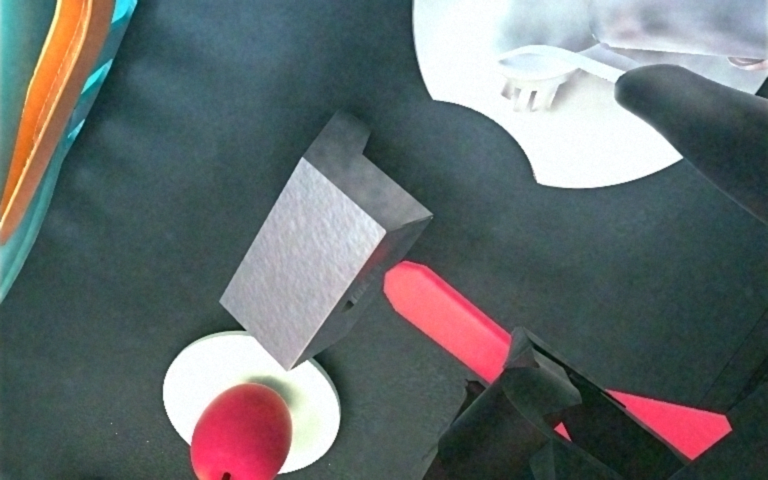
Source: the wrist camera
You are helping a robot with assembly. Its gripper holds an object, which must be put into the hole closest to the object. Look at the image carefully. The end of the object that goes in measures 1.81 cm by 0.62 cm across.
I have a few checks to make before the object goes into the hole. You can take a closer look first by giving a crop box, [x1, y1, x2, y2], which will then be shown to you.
[290, 140, 550, 400]
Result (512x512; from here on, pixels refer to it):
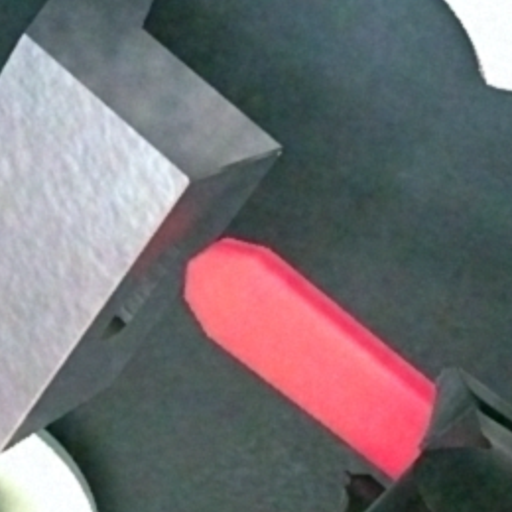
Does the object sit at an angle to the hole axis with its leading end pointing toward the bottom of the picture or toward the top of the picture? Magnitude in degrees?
1° down
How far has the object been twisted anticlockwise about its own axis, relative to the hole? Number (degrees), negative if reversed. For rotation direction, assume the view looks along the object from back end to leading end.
0
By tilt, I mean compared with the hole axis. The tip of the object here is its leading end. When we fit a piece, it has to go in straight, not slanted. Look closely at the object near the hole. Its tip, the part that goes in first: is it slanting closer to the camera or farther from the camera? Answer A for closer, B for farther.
B
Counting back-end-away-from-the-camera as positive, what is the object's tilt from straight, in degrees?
-3 degrees
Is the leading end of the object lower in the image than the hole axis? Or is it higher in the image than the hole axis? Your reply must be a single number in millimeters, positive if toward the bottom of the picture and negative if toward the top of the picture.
-10.7
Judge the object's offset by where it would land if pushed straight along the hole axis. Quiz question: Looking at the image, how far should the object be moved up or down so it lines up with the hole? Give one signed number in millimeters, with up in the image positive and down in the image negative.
-10.7 mm
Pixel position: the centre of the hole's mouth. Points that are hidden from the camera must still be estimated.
(142, 291)
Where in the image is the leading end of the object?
(198, 256)
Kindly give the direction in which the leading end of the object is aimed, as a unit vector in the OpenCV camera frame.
[-0.73, -0.62, 0.30]
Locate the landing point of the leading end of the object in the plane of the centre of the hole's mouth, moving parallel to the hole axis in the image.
(182, 241)
